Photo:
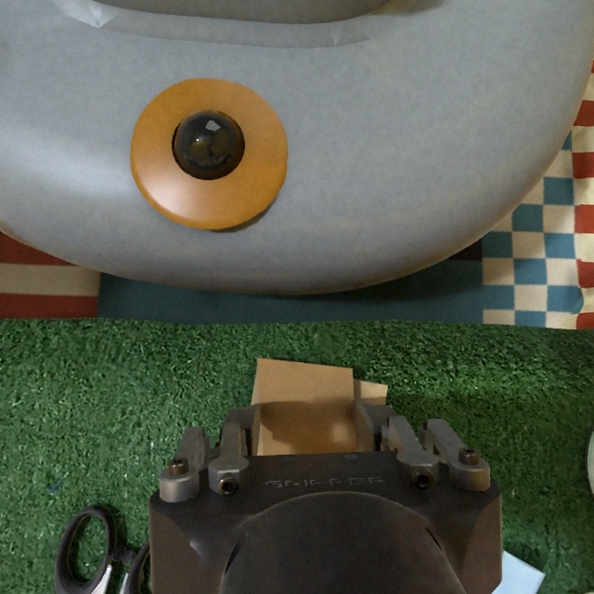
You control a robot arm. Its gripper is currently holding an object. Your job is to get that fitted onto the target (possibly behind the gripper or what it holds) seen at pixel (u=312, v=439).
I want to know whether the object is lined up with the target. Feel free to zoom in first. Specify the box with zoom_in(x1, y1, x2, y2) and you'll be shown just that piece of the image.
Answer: zoom_in(120, 240, 470, 590)
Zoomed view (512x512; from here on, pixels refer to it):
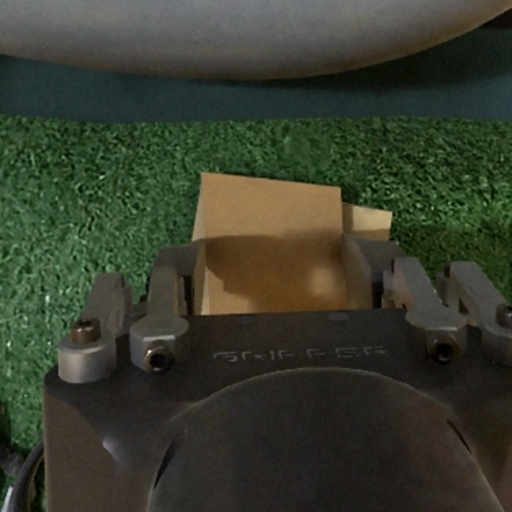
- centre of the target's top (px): (282, 292)
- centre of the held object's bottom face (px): (272, 250)
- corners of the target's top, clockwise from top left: (201, 176), (394, 208), (365, 410), (166, 378)
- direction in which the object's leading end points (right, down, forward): [-0.02, 0.07, 1.00]
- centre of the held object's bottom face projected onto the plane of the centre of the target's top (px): (271, 248)
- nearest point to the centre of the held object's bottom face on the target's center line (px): (283, 295)
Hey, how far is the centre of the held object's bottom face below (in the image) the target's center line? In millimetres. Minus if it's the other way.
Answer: -16
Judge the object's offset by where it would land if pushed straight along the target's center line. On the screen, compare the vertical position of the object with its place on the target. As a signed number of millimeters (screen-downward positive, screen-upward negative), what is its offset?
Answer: -16 mm
